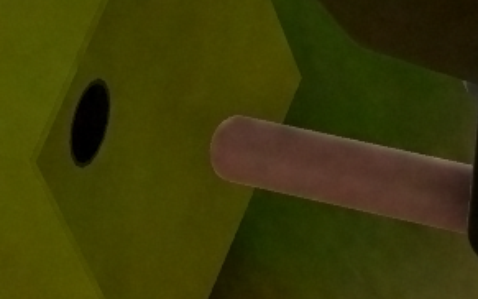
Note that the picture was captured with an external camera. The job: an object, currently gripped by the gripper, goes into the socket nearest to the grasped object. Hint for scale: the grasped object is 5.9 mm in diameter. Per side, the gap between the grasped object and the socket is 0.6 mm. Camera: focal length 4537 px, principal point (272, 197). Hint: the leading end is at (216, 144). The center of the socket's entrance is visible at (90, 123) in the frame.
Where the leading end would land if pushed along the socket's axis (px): (99, 117)
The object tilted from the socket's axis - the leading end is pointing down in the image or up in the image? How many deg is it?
Down, 1°
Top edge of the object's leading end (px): (223, 112)
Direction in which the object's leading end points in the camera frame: [-0.91, -0.20, 0.37]
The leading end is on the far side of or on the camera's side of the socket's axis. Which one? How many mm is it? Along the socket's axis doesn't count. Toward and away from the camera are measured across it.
Far side, 1.8 mm
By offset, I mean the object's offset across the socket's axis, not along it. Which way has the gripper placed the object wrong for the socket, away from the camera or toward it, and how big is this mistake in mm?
Away from the camera, 1.8 mm.
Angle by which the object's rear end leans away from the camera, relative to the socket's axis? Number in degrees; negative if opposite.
-1
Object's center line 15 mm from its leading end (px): (371, 178)
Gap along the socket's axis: 11.6 mm
